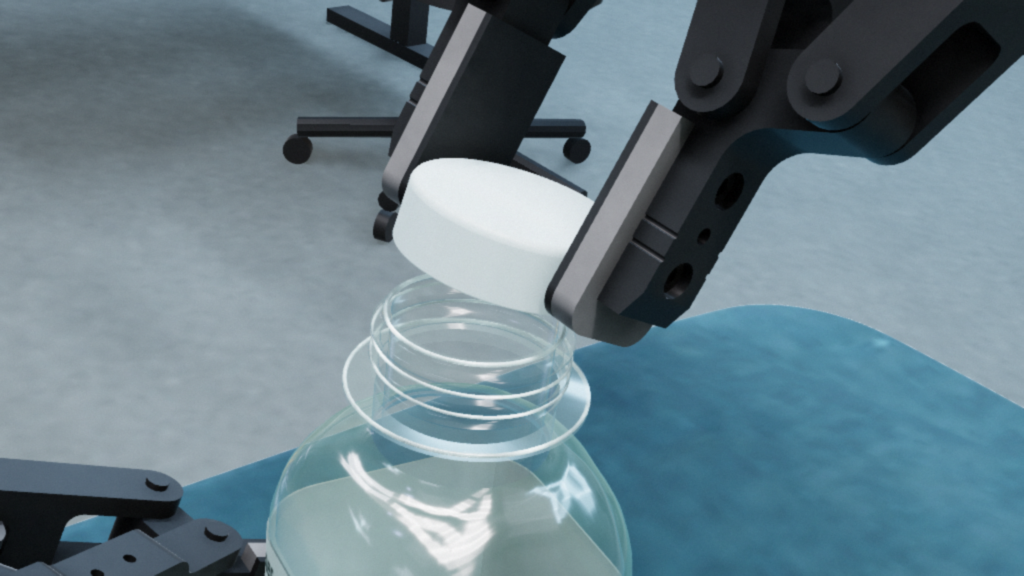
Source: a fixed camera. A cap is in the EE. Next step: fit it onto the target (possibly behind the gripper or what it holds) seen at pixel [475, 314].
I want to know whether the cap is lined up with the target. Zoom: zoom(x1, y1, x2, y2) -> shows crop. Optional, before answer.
zoom(260, 70, 700, 510)
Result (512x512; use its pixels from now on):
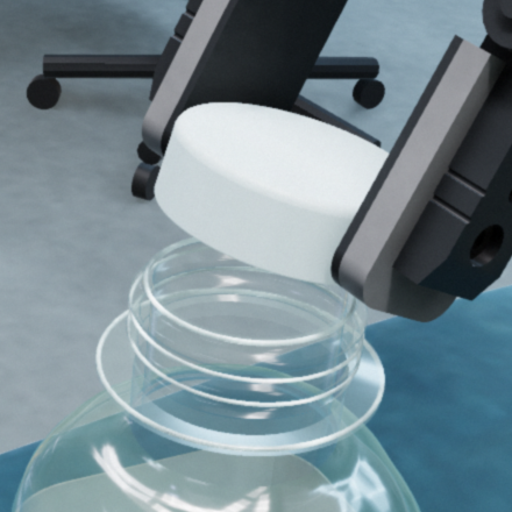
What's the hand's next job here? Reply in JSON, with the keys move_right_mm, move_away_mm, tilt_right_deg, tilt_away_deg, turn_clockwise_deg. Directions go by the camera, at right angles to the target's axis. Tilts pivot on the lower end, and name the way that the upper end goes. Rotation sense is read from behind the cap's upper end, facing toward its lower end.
{"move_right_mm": -3.3, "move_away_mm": -5.4, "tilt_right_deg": -10, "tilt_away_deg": -6, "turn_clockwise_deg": 0}
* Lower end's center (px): x=280, y=224
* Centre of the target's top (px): x=250, y=284
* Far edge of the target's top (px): x=257, y=233
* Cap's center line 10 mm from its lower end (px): x=300, y=163
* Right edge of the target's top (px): x=359, y=297
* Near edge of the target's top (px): x=243, y=341
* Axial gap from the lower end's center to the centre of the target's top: 7.8 mm
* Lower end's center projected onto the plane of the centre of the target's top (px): x=274, y=269
